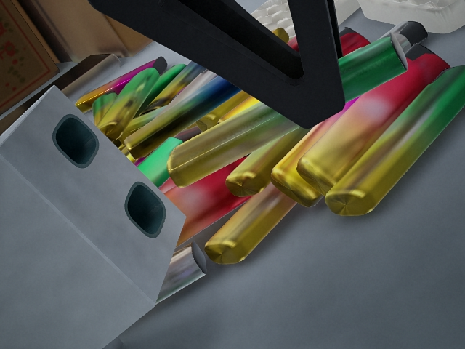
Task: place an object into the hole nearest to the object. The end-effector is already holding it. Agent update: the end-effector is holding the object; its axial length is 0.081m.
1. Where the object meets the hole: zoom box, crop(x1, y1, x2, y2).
crop(100, 30, 310, 240)
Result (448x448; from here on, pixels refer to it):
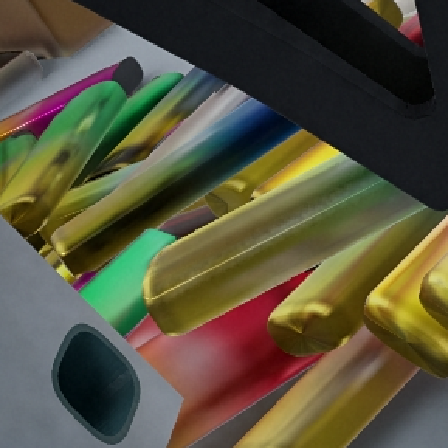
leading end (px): (160, 297)
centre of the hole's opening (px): (97, 382)
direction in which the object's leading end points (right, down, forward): [-0.85, 0.44, 0.27]
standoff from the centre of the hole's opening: 14.7 mm
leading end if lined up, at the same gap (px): (165, 324)
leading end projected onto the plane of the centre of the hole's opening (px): (92, 355)
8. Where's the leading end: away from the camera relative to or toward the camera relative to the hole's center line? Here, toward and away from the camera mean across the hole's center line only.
away
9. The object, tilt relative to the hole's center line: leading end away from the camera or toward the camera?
toward
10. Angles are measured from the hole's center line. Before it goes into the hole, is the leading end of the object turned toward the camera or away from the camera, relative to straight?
toward
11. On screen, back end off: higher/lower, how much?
Lower, 12°
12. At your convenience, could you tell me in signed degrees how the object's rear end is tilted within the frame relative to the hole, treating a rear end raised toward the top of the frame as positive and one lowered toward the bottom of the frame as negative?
-12°
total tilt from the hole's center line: 12°
